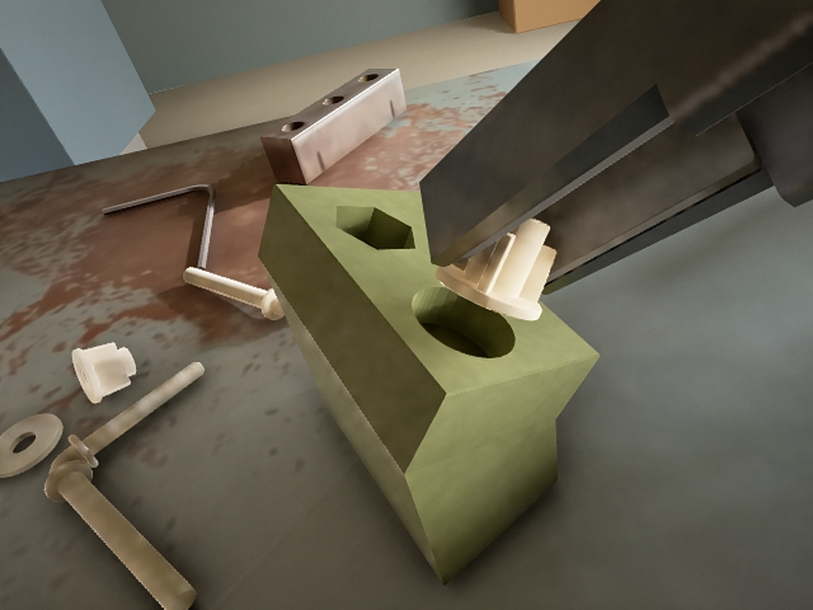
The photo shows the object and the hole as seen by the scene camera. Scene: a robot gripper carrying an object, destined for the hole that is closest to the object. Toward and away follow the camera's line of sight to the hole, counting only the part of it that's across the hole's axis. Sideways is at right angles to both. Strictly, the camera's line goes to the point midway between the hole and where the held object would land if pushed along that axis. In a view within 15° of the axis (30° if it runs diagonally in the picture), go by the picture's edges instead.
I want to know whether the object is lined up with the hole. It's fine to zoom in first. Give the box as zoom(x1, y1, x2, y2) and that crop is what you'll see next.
zoom(340, 190, 580, 430)
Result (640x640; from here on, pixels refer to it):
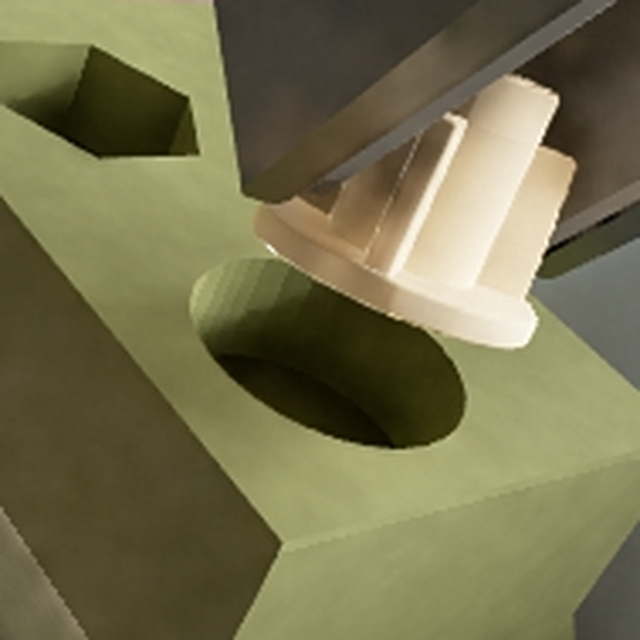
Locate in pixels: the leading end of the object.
[386, 282]
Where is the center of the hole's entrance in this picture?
[329, 347]
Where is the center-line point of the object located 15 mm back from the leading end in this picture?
[465, 107]
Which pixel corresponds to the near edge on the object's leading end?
[372, 308]
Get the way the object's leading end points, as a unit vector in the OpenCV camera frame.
[-0.37, 0.89, 0.25]
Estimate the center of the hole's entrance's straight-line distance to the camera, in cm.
12.3 cm
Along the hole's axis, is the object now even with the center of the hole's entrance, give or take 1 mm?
No
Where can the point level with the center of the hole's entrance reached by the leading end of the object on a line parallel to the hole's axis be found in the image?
[344, 365]
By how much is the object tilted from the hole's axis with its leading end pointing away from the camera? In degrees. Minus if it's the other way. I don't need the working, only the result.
-17
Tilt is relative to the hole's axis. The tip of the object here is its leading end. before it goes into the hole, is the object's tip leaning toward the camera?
yes
